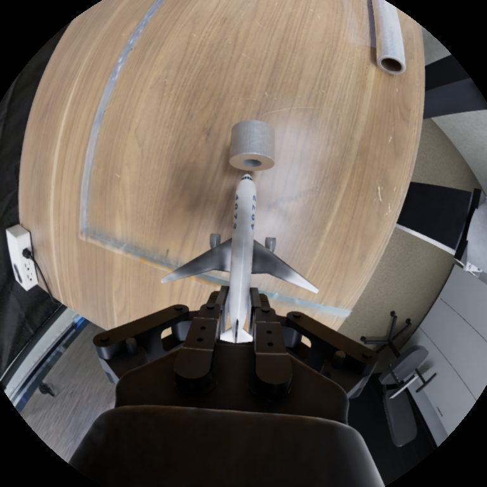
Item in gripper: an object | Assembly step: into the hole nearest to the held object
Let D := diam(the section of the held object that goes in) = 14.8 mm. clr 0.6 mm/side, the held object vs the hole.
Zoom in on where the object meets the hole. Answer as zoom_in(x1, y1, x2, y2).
zoom_in(200, 140, 300, 240)
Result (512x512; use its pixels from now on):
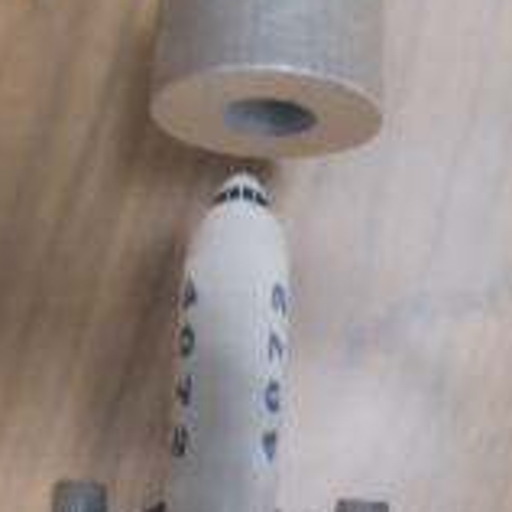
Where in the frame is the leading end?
[243, 173]
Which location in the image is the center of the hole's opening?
[266, 118]
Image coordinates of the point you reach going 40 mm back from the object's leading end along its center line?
[226, 427]
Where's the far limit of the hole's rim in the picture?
[265, 136]
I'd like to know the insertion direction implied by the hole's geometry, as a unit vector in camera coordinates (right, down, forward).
[0.06, -1.00, -0.02]
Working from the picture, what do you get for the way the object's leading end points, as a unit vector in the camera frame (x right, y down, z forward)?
[0.07, -1.00, -0.01]
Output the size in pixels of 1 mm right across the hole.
6.3
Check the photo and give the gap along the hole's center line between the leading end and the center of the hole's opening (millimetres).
10 mm
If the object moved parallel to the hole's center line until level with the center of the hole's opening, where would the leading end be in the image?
[246, 115]
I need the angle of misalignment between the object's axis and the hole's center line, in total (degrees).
0.8 deg
